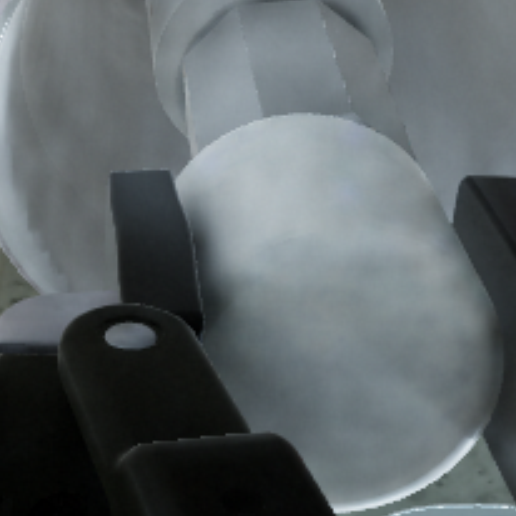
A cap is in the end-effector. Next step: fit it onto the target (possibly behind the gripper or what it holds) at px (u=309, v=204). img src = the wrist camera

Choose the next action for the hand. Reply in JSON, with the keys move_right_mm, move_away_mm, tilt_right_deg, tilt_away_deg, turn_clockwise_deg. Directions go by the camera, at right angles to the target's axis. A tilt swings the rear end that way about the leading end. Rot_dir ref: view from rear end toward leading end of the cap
{"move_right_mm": 3.0, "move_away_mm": 5.4, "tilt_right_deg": -3, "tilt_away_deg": 12, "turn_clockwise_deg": 0}
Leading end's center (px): (292, 242)
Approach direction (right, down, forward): [0.05, -0.58, 0.81]
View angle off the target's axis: 36 deg
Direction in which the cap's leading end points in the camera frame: [0.07, -0.40, 0.91]
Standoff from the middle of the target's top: 14.2 mm
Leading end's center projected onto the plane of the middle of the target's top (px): (277, 177)
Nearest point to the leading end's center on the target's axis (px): (326, 271)
